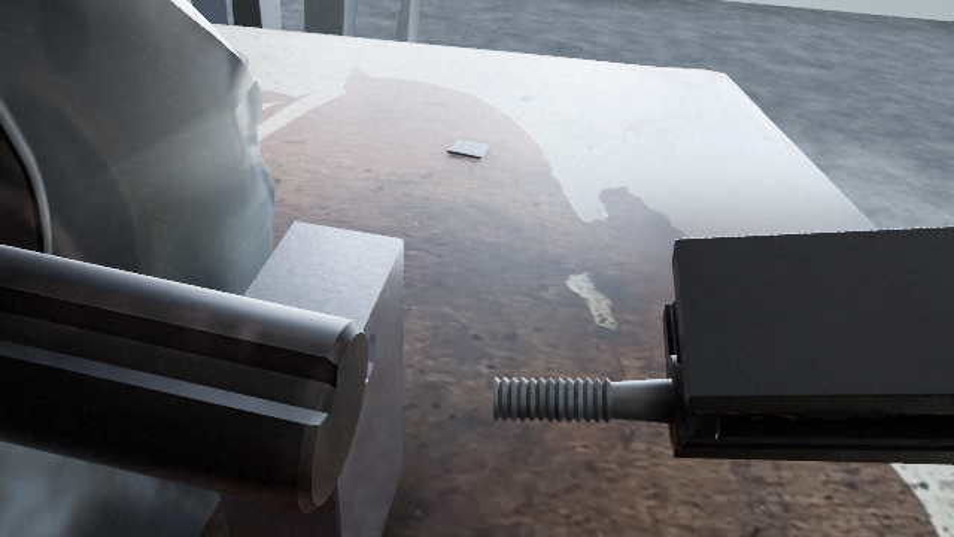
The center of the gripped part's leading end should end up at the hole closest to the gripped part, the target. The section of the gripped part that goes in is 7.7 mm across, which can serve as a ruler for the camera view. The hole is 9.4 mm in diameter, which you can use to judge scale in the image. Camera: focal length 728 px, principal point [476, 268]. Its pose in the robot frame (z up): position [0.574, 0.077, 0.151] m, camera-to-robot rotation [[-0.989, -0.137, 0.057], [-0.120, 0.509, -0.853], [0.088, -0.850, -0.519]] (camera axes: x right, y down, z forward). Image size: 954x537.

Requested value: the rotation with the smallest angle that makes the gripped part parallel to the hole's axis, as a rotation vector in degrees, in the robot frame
[-1, -10, -3]
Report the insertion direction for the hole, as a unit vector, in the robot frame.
[1.00, -0.06, 0.00]
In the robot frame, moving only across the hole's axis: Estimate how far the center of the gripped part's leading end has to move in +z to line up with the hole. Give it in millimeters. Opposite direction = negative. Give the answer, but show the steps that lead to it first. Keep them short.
Move down in the image ≈ -2.8 mm, along [0.04, 0.65, -0.76]
Move away from the camera ≈ 1.2 mm, along [-0.04, -0.76, -0.65]
z: -2.8 × -0.76 + 1.2 × -0.65 = 1.3 mm
=> 1.3
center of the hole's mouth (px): [368, 359]
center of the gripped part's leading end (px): [495, 399]
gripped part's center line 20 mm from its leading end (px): [611, 400]
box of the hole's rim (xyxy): [360, 333, 376, 385]
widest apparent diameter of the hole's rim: 53 px
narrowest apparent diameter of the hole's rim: 12 px
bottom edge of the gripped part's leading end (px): [495, 421]
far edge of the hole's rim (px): [374, 360]
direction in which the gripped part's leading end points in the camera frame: [-0.99, 0.02, 0.15]
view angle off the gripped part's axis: 83°
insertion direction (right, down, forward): [-0.98, -0.17, 0.10]
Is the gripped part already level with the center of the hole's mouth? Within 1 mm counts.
no
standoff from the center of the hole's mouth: 24.0 mm
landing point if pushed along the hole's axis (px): [363, 374]
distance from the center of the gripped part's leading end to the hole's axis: 3.1 mm
